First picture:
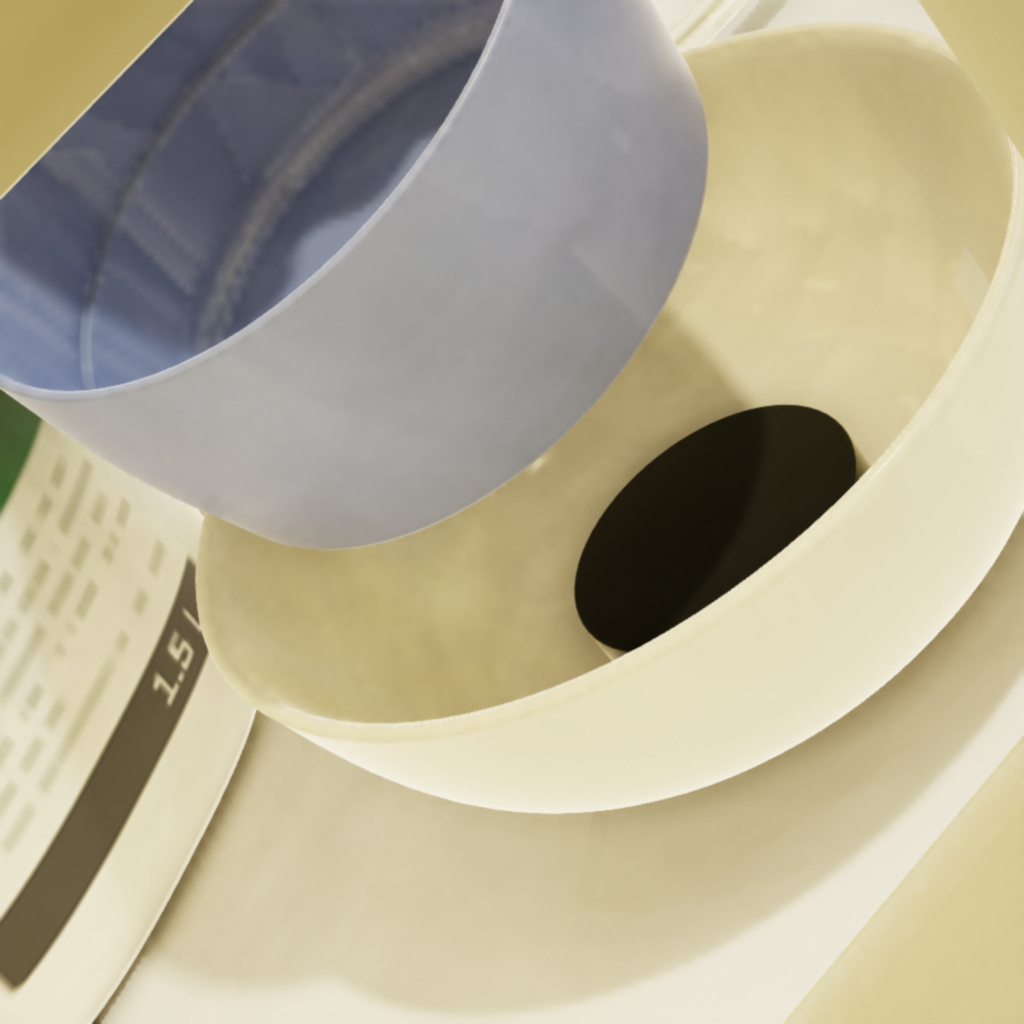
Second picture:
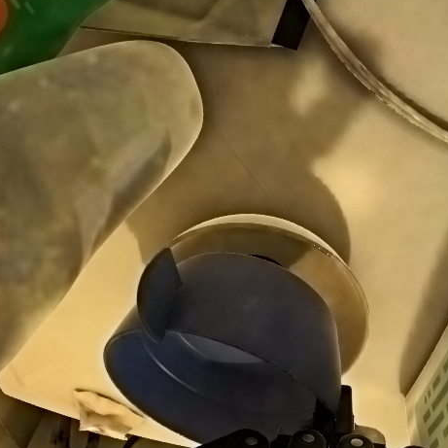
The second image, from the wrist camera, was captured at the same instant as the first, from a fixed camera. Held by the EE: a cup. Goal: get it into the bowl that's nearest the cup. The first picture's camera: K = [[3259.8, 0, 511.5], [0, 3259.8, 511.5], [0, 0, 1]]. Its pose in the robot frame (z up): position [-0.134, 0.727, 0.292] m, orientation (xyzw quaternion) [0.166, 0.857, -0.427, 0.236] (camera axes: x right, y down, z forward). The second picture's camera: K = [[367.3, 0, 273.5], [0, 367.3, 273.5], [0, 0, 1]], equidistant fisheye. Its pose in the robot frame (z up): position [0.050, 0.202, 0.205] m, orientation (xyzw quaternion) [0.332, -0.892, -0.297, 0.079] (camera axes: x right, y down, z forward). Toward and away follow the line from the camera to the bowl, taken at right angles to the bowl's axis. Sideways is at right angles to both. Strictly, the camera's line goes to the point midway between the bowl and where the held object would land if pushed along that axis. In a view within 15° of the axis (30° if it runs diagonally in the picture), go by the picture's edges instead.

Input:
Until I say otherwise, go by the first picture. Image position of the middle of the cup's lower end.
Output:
(446, 277)
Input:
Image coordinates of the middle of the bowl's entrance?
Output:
(589, 360)
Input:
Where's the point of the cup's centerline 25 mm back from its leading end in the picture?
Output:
(343, 181)
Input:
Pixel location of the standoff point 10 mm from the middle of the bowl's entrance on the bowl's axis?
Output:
(551, 313)
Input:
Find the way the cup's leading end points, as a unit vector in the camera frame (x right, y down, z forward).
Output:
[0.58, 0.50, 0.64]
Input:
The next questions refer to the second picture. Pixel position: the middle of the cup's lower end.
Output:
(245, 322)
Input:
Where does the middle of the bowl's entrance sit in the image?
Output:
(250, 331)
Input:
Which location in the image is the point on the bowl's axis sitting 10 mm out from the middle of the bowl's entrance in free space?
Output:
(248, 343)
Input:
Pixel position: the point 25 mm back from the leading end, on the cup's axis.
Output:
(231, 361)
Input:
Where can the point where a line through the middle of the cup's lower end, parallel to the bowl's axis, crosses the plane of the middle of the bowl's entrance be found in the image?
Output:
(248, 303)
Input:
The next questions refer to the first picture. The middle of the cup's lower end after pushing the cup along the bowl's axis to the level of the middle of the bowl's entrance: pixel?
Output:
(502, 346)
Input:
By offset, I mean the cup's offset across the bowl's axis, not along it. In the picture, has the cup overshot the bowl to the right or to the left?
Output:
It has overshot to the left.
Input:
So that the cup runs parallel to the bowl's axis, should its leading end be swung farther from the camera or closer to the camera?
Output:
closer
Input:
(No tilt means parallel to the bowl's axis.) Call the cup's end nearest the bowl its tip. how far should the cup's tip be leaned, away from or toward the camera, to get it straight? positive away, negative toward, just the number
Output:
-9.1°
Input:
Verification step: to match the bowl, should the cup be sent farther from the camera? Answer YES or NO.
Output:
NO
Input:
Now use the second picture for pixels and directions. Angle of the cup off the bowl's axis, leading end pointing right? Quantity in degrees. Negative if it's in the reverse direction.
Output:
8.8
